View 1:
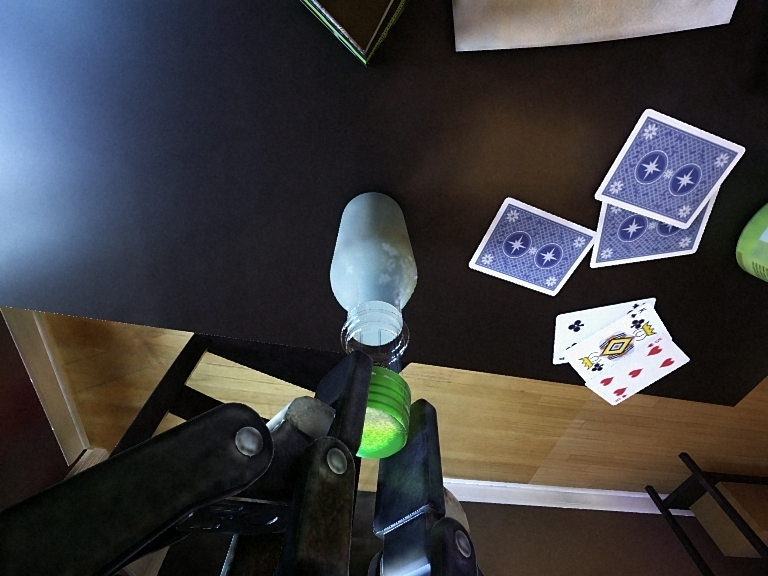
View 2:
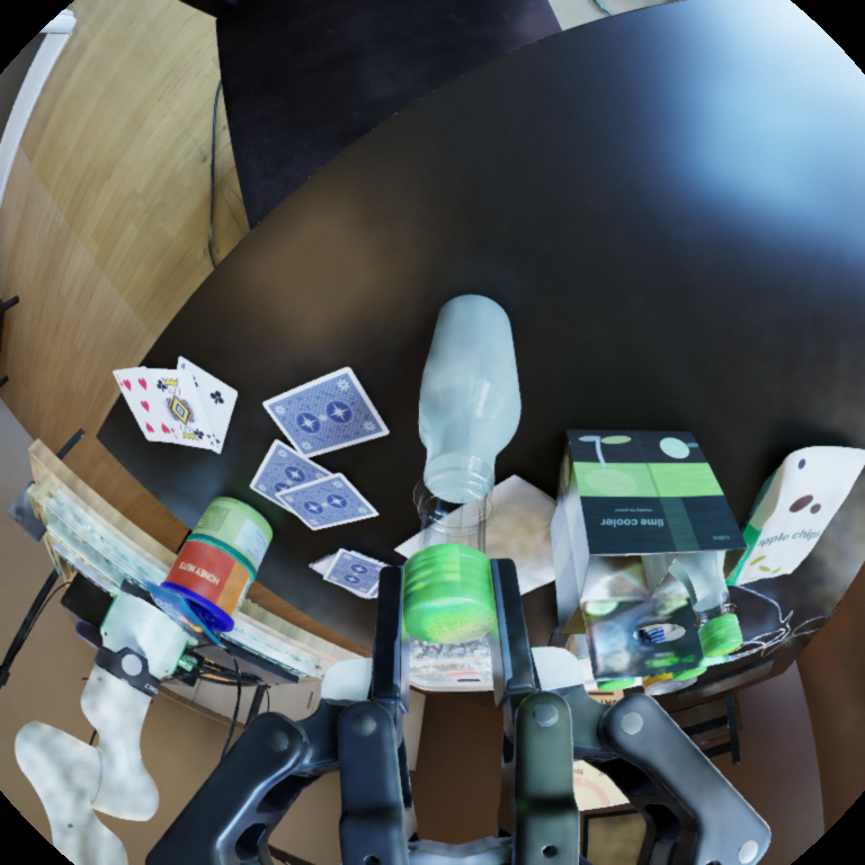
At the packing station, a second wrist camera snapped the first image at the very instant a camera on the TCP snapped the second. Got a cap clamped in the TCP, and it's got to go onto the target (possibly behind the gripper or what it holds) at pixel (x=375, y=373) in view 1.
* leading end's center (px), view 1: (375, 391)
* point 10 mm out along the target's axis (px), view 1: (376, 393)
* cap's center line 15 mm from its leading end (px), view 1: (368, 428)
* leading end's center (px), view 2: (447, 572)
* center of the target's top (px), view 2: (451, 550)
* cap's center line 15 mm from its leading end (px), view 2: (448, 616)
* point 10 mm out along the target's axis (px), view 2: (448, 578)
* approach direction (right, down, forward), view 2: [0.12, -0.62, 0.78]
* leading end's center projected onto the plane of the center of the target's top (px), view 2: (450, 548)
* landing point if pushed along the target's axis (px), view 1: (374, 374)
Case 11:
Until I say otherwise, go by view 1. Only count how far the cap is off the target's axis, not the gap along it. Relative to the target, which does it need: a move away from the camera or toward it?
toward
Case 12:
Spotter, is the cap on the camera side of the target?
No
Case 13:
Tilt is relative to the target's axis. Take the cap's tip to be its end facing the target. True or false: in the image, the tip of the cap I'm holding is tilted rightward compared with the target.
True
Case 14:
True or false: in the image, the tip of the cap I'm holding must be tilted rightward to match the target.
False
